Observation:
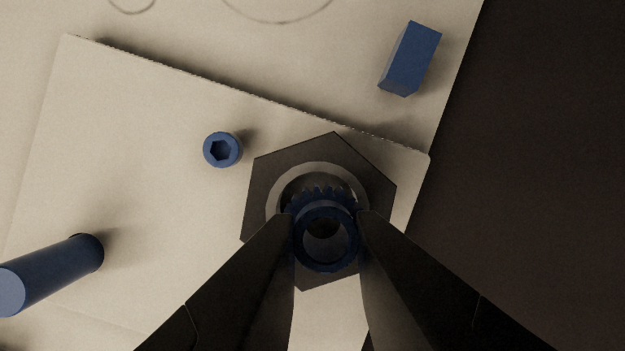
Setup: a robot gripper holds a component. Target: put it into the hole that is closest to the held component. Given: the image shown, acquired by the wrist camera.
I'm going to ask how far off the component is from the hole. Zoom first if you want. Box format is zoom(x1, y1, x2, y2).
zoom(210, 110, 390, 290)
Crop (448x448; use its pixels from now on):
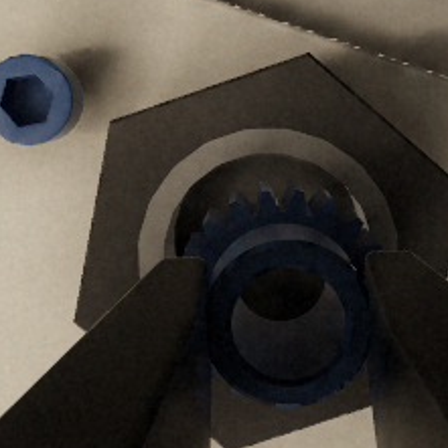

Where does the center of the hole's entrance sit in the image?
[268, 257]

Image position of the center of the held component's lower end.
[280, 276]

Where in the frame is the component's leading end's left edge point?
[181, 277]

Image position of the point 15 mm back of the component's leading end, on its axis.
[286, 310]

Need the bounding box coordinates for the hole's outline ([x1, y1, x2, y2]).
[163, 153, 373, 359]

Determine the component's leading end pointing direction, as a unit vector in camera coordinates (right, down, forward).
[-0.01, -0.08, 1.00]

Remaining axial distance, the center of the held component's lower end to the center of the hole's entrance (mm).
Hard to tell when looking along the axis: roughly 0 to 9 mm. A side view would help.

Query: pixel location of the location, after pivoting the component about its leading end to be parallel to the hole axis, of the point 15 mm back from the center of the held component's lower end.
[283, 310]

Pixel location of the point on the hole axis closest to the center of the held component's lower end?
[268, 260]

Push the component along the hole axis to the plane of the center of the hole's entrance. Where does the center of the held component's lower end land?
[280, 273]

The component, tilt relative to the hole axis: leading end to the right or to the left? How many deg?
1° left

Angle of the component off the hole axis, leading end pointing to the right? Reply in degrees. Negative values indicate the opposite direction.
-1

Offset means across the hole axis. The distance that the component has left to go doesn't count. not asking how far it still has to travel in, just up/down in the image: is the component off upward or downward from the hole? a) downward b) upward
a

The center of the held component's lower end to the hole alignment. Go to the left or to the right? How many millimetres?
1.4 mm left

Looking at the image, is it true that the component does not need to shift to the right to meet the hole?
Yes
